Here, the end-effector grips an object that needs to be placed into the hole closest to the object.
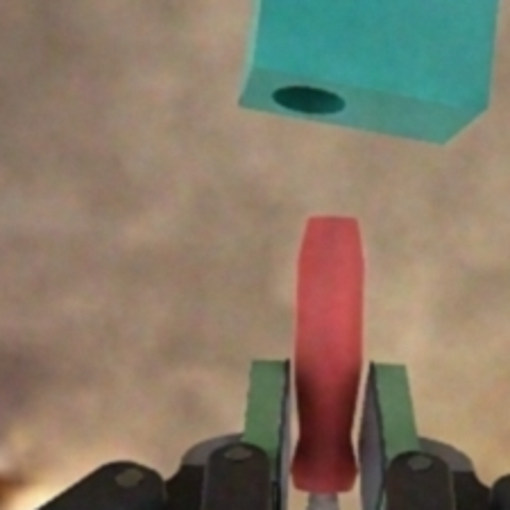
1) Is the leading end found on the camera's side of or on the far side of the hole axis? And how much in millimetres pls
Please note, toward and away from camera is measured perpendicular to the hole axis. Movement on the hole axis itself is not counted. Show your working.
Leading end at (332, 219), hole at (308, 100)
Gap along the axis ≈ 25.0 mm
Pushed straight in, it lands at (345, 114)
Its miss has a component of 9.2 px away from the camera
Scale that way ≈ 1.52 px/mm
Offset = 9.2 / 1.52 = 6.1 mm
So: 6.1 mm to the far side
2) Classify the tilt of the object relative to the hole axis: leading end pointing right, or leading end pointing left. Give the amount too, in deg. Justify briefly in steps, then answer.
Leading end at (332, 219)
50 mm back along its center line: (325, 435)
If it were straight, that would be at (307, 436)
The difference has a component of 19.3 px right
At about 4.39 px/mm, that's 19.3 / 4.39 = 4.4 mm
Its tail end leans asin(4.4 / 50) = 5° that way, so its leading end points left
So: 5° left
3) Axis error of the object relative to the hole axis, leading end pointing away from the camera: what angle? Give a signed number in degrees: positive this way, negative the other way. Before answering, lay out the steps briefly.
If it were straight, the object would be seen about 77° from end-on
It's seen about 84° from end-on
Its tail end leans 84 - 77 = 7° away from the camera, so its leading end points towards the camera
So: -7
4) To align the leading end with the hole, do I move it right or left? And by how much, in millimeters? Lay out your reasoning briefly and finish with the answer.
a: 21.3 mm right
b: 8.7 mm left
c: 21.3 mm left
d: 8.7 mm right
Leading end at (332, 219), hole at (308, 100)
Gap along the axis ≈ 25.0 mm
Pushed straight in, it lands at (345, 114)
Its miss has a component of 37.7 px right
Scale that way ≈ 4.35 px/mm
Offset = 37.7 / 4.35 = 8.7 mm
So: b
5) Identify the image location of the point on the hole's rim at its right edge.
(346, 105)
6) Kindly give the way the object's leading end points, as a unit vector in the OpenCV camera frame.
[0.03, -1.00, -0.01]
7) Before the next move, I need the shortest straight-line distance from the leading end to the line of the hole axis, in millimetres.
10.6
